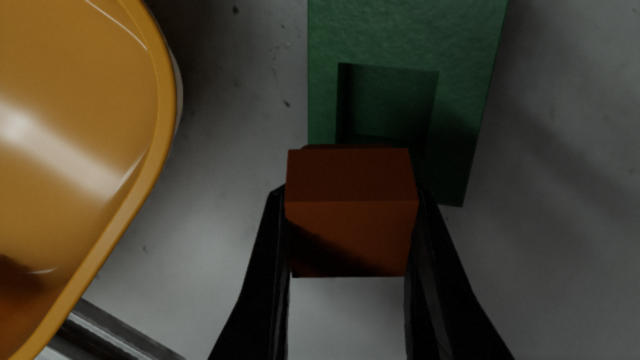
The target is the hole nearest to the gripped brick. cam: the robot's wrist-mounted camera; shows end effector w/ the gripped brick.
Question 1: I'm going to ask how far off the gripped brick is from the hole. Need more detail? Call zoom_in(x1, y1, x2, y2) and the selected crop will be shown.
zoom_in(240, 0, 560, 320)
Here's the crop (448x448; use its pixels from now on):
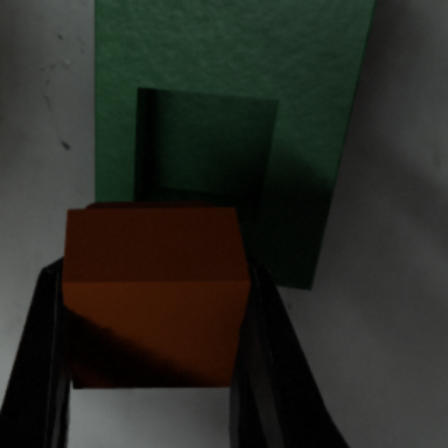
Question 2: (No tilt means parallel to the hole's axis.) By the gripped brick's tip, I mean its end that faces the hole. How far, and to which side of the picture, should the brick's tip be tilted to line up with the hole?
15° to the right
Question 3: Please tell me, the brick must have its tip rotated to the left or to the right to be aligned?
To the right.
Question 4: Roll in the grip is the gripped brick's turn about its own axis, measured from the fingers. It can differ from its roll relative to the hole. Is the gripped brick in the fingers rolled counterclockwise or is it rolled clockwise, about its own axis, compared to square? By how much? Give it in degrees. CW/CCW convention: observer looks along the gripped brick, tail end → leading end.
0°
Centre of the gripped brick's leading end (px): [148, 248]
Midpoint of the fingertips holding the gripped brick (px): [151, 278]
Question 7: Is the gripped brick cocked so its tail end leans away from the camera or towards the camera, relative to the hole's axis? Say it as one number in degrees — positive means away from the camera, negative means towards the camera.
9
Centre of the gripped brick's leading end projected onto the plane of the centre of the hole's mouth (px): [174, 169]
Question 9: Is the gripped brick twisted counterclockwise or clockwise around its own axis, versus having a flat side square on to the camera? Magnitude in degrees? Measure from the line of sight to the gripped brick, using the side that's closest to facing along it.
Clockwise, 4°
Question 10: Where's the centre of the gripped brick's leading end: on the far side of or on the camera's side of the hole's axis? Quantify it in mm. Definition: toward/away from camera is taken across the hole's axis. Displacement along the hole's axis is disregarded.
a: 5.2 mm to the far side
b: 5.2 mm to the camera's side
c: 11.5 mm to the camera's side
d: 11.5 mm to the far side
a
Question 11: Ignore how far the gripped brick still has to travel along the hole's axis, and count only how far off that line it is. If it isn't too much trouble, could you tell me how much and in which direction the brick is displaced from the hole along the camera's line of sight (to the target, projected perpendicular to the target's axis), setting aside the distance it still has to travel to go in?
5.2 mm away from the camera
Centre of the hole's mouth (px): [200, 158]
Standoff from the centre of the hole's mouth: 38.5 mm
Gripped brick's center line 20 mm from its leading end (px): [152, 322]
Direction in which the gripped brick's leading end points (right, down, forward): [0.00, -0.71, 0.71]
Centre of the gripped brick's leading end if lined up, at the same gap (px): [179, 235]
